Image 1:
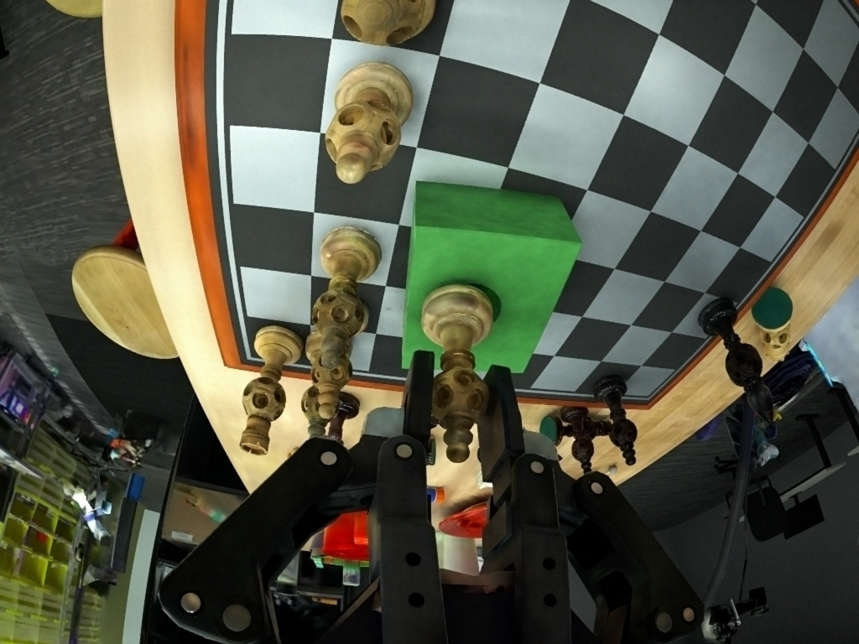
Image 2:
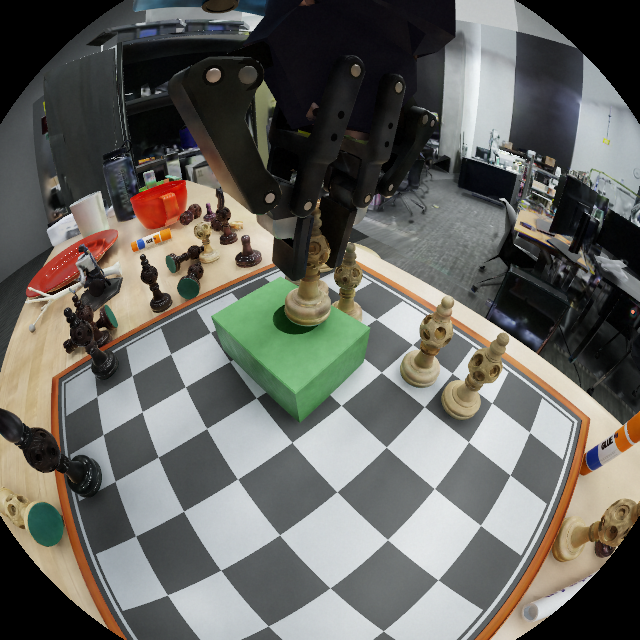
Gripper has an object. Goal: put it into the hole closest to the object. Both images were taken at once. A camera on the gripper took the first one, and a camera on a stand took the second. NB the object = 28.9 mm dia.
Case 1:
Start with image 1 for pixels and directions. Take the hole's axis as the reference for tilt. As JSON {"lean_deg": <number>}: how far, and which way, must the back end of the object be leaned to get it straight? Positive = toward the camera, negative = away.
{"lean_deg": -3}
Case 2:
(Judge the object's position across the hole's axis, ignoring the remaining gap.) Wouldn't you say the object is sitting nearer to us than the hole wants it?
Yes
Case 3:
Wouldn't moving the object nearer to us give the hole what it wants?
No
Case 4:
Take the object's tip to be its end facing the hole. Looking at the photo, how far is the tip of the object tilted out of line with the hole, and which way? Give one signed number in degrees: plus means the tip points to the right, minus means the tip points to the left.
3°
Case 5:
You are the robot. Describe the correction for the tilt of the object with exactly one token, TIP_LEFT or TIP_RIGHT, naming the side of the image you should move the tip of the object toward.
TIP_LEFT
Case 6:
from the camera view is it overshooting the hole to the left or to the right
to the left
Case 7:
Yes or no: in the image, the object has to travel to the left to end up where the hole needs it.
No
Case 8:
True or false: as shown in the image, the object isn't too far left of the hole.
False
